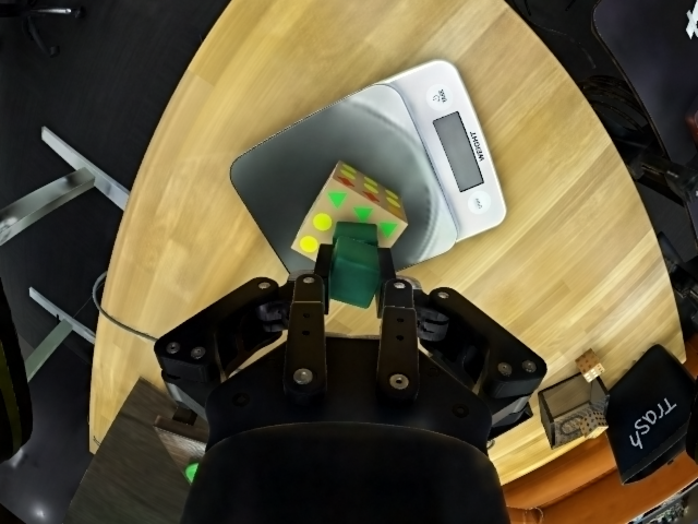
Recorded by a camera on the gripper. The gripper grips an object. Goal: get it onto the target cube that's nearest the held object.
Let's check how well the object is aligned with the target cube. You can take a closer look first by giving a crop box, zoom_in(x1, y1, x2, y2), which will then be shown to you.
zoom_in(300, 200, 410, 310)
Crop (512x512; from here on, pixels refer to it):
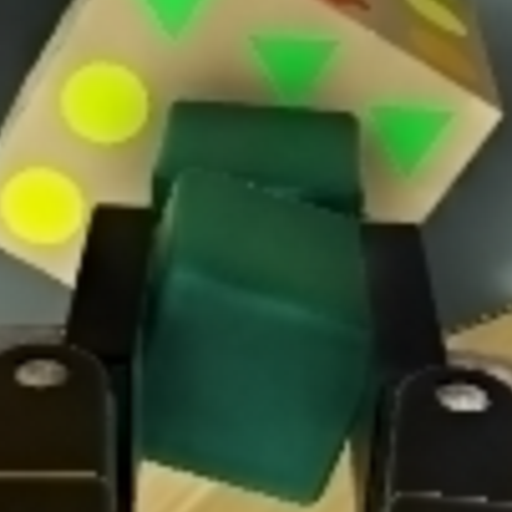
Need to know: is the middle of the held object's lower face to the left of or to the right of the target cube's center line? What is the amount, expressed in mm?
Left, 0.1 mm
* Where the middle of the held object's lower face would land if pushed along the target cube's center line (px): (249, 277)
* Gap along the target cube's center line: 0.5 mm
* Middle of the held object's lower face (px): (249, 279)
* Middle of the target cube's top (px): (250, 277)
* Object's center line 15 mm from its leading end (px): (248, 344)
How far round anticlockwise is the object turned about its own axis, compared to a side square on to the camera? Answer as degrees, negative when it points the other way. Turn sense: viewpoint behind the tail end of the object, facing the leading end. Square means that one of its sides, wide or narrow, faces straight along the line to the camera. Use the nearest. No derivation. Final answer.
-18
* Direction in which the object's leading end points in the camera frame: [0.02, -0.50, 0.87]
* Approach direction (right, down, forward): [0.06, -0.49, 0.87]
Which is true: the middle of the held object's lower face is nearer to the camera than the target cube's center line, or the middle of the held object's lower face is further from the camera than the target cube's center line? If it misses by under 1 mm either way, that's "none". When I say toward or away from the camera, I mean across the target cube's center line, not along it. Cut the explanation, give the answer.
none
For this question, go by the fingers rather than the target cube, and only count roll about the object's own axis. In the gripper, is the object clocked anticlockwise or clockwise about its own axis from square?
Clockwise
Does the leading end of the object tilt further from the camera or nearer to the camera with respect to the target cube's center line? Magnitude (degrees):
0°
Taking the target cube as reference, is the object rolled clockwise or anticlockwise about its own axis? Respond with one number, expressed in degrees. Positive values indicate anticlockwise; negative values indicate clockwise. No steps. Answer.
-16
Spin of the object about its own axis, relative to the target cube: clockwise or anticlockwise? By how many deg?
Clockwise, 16°
